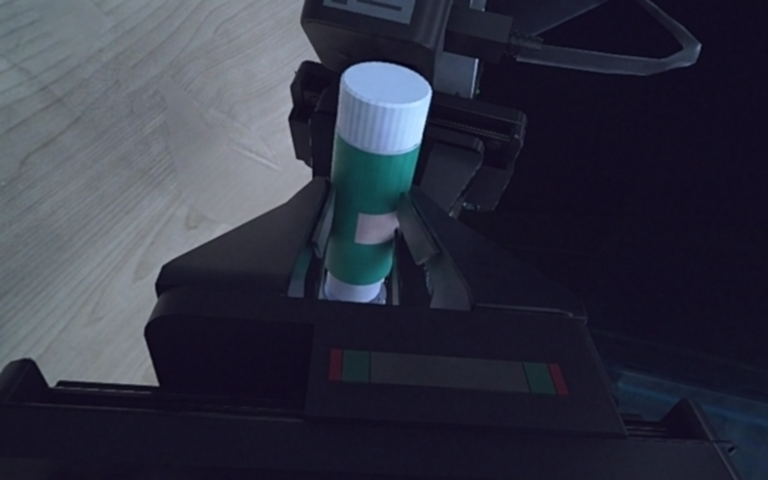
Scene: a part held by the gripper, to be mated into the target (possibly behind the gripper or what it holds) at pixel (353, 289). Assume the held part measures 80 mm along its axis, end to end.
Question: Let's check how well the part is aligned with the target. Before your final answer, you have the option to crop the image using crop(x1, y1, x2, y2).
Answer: crop(250, 90, 490, 330)
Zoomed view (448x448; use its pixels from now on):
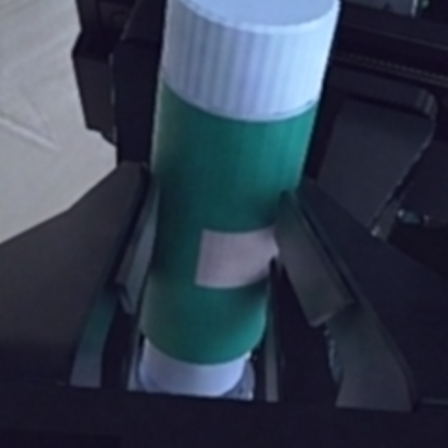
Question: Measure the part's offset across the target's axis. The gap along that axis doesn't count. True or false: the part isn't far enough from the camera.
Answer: False
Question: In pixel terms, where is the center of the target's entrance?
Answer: (193, 371)
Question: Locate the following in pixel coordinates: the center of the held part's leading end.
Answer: (194, 359)
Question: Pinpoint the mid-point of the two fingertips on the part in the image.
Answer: (215, 210)
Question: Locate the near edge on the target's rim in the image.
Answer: (185, 414)
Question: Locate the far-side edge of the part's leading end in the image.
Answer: (200, 322)
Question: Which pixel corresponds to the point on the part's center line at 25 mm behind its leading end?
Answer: (209, 269)
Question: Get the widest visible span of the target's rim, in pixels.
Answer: 107
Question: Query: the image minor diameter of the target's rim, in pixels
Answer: 82
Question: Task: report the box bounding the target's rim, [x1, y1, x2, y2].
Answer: [139, 331, 246, 414]
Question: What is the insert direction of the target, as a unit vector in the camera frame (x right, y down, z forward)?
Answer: [-0.15, 0.71, 0.69]
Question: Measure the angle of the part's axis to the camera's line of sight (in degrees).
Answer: 40
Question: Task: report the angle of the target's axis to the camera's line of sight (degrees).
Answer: 40
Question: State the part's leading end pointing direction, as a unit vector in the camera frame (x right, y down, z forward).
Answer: [-0.15, 0.71, 0.69]
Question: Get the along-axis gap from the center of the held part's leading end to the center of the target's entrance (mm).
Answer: 1.8
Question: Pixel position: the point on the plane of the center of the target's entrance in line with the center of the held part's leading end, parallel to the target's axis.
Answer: (193, 364)
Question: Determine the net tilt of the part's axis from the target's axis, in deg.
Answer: 0
